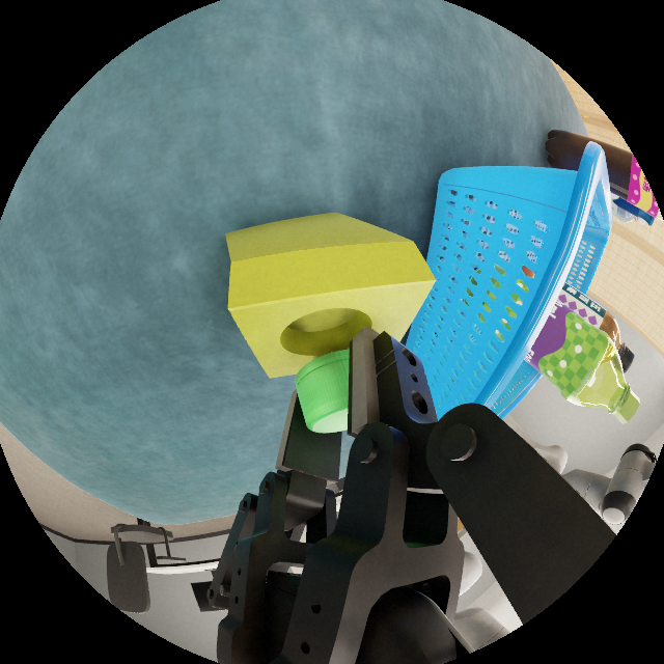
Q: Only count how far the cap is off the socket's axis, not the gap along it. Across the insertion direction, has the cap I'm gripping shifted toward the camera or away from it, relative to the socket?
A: It has shifted away from the camera.

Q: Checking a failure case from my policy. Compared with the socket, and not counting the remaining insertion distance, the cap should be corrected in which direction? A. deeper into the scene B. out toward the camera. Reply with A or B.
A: B

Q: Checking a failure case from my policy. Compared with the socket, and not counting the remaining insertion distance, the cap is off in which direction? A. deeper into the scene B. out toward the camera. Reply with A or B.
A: A

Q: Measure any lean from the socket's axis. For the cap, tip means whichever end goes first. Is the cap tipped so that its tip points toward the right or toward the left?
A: Its tip points toward the left.

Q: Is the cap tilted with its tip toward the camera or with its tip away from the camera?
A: It's tilted 9° with its tip away from the camera.
